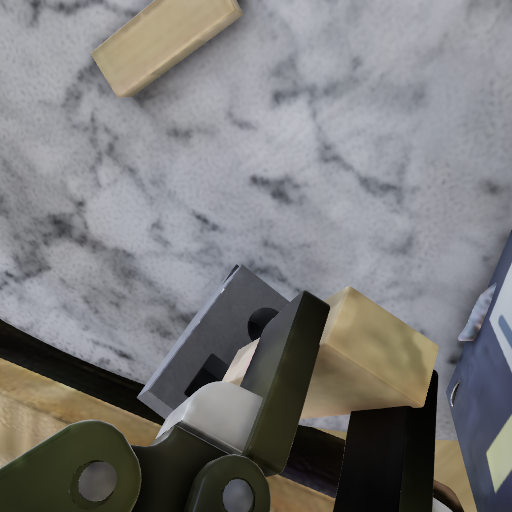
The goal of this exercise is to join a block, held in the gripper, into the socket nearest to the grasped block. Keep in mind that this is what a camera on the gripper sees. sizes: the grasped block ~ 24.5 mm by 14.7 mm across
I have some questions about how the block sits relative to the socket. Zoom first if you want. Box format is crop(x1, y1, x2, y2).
crop(90, 202, 400, 512)
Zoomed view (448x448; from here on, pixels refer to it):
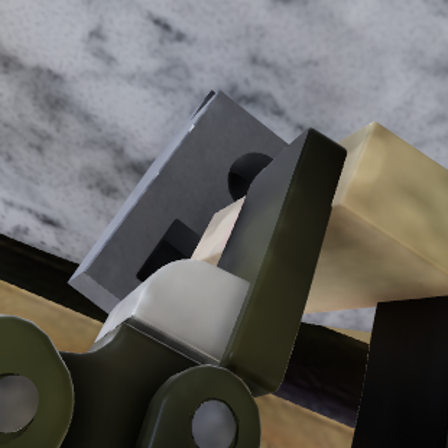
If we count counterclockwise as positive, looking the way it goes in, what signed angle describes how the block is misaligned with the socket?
5°
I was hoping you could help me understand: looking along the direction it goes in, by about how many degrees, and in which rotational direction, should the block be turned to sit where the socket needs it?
5° clockwise
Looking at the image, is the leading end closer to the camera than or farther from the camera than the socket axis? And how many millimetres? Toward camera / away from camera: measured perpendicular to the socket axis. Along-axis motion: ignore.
Farther, 2.9 mm
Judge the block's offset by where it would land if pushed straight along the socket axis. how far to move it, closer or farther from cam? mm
closer, 2.9 mm
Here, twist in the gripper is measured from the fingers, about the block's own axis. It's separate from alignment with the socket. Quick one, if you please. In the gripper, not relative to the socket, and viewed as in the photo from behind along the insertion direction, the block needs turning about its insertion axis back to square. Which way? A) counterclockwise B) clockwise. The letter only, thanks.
A
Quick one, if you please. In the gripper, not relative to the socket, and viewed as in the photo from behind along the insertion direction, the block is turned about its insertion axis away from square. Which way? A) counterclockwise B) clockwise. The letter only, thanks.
B
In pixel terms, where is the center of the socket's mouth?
[197, 278]
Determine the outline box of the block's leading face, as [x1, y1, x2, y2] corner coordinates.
[186, 212, 295, 318]
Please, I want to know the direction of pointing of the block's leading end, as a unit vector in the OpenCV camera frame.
[-0.35, 0.37, 0.86]
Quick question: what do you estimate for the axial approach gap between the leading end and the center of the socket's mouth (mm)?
27.1 mm
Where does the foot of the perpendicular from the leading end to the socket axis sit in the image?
[231, 267]
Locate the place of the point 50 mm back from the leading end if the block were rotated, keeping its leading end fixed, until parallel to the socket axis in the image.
[347, 232]
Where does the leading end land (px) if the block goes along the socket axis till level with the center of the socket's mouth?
[207, 275]
